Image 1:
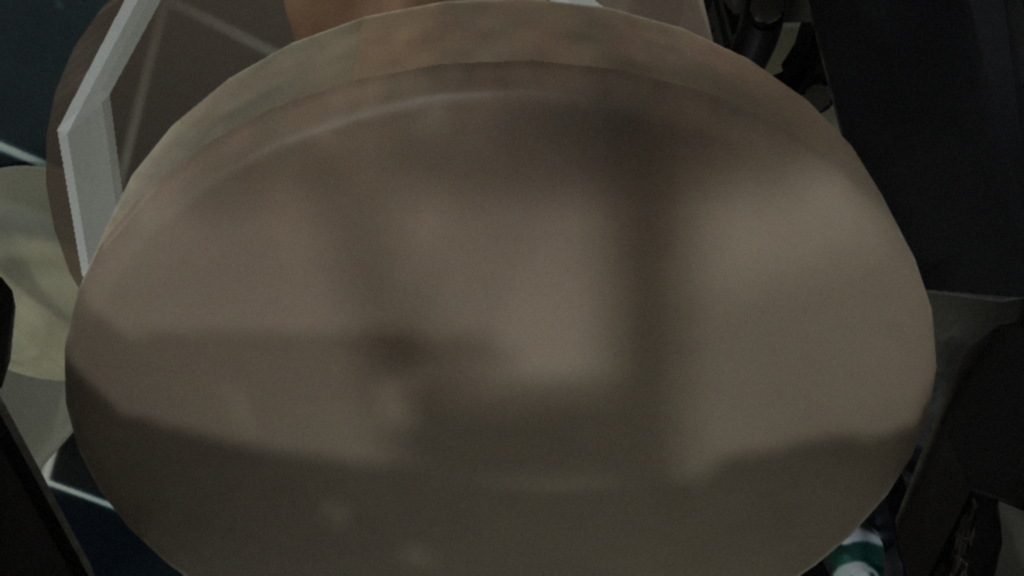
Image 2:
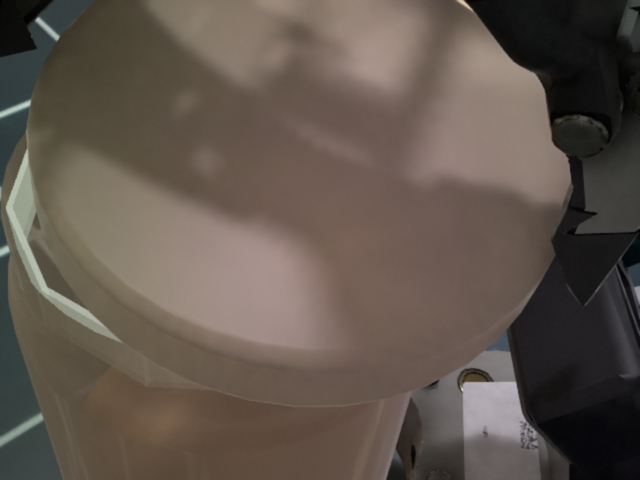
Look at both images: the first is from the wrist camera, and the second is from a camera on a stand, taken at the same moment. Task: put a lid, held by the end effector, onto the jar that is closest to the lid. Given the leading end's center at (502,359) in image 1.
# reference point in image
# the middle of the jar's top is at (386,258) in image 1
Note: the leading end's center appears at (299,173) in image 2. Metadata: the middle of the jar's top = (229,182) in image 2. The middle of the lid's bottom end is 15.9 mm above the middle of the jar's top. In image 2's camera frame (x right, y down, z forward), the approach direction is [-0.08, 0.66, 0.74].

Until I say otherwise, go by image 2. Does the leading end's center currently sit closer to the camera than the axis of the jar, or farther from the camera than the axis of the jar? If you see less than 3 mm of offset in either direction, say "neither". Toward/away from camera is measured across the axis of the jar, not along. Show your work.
Image 2: leading end at (299,173), jar at (229,182)
Image 1: leading end at (502,359), jar at (386,258)
Let g be the gap along the axis, d the offset away from image 2's camera, and s the offset to the right in image 2
s ≈ 15.4 mm
In image 2 it looks 2.0 mm out along the axis: 0.71 g + 0.7 d - 0.04 s = 2.0
In image 1 it looks 7.8 mm out along the axis: 0.58 g - 0.58 d - 0.57 s = 7.8
Solving: g = 16.0 mm, d = -12.5 mm
So: closer
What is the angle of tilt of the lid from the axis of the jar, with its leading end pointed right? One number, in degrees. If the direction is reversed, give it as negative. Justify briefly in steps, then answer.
Leading end at (299,173)
10 mm back along its center line: (306,142)
If it were straight, that would be at (303,137)
The difference has a component of 3.4 px right
At about 4.96 px/mm, that's 3.4 / 4.96 = 0.7 mm
Its rear end leans asin(0.7 / 10) = 4° that way, so its leading end points left
So: -4
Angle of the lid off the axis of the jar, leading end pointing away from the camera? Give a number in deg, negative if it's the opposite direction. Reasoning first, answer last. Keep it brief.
If it were straight, the lid would be seen about 46° from end-on
It's seen about 39° from end-on
Its rear end leans 46 - 39 = 7° closer to the camera, so its leading end points farther from the camera
So: +7
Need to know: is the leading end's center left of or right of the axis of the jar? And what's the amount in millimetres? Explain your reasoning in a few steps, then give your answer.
Leading end at (299,173), jar at (229,182)
Gap along the axis ≈ 15.9 mm
Pushed straight on, it lands at (295,224)
Its miss has a component of 67.4 px right
Scale that way ≈ 4.38 px/mm
Offset = 67.4 / 4.38 = 15.4 mm
So: 15.4 mm right
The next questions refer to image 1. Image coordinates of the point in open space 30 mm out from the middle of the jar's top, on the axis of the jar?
(339,390)
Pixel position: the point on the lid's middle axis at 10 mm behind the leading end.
(504,413)
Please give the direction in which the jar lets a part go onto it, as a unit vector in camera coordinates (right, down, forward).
[0.09, -0.58, 0.81]
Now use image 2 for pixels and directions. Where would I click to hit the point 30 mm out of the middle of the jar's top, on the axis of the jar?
(229,78)
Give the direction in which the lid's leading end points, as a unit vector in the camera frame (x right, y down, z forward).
[-0.15, 0.55, 0.82]
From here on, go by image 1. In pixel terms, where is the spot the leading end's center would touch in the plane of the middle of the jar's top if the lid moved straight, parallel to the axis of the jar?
(512,292)
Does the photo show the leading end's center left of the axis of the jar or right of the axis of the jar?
right
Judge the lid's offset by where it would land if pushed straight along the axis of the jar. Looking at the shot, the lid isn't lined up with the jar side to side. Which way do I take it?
Left
